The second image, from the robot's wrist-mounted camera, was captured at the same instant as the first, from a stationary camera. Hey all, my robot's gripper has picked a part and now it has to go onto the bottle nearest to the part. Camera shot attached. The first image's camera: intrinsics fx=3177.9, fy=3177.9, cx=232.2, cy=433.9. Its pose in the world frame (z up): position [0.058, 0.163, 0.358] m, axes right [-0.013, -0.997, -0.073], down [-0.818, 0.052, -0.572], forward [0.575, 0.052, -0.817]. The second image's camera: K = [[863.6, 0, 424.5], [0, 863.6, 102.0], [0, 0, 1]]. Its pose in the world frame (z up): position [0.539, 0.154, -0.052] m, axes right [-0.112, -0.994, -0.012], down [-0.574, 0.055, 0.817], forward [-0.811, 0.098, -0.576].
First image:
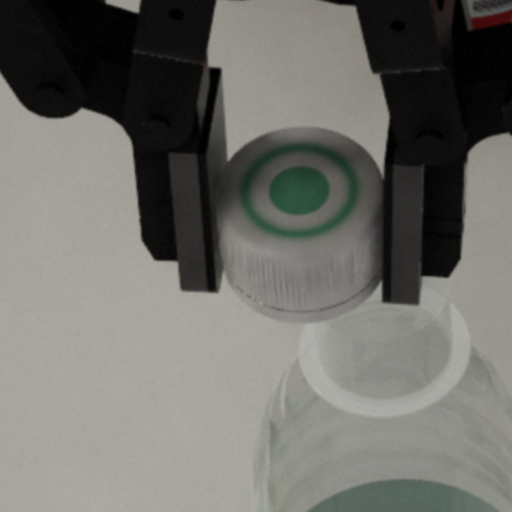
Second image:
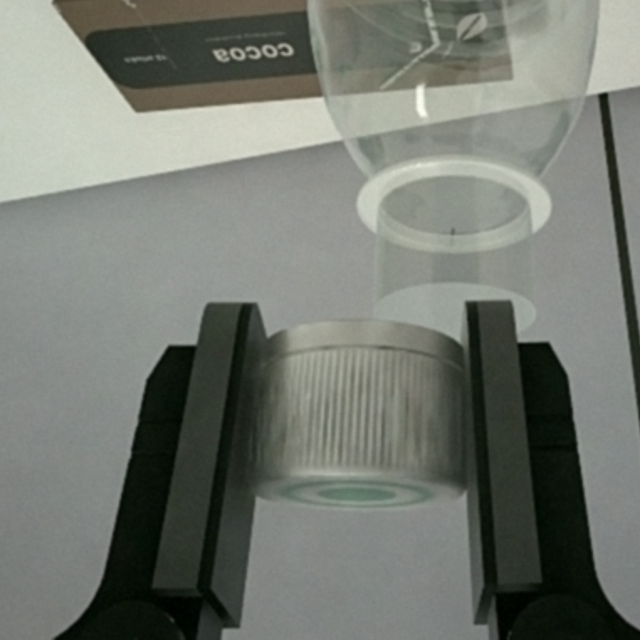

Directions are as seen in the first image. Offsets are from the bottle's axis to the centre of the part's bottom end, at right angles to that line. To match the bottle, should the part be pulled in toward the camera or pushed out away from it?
Pulled in
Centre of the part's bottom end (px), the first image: (305, 256)
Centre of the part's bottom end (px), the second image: (364, 352)
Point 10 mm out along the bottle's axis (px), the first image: (378, 252)
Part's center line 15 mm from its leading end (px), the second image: (358, 459)
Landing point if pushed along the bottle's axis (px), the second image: (366, 311)
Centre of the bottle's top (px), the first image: (380, 286)
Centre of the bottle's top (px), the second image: (454, 316)
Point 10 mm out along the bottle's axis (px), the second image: (454, 381)
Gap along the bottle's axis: 6.3 mm
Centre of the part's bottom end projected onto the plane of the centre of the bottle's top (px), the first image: (307, 277)
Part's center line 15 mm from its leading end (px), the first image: (301, 206)

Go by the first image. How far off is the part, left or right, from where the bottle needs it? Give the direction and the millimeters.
13.2 mm left

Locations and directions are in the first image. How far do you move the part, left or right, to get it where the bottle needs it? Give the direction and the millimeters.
13.2 mm right

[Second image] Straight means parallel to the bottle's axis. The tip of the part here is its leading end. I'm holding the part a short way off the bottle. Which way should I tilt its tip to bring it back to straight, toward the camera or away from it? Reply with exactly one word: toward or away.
away

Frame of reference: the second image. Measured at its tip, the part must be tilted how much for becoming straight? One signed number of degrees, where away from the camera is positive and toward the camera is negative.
+2°

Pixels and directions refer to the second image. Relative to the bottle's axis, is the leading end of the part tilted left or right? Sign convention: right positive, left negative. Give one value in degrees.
0
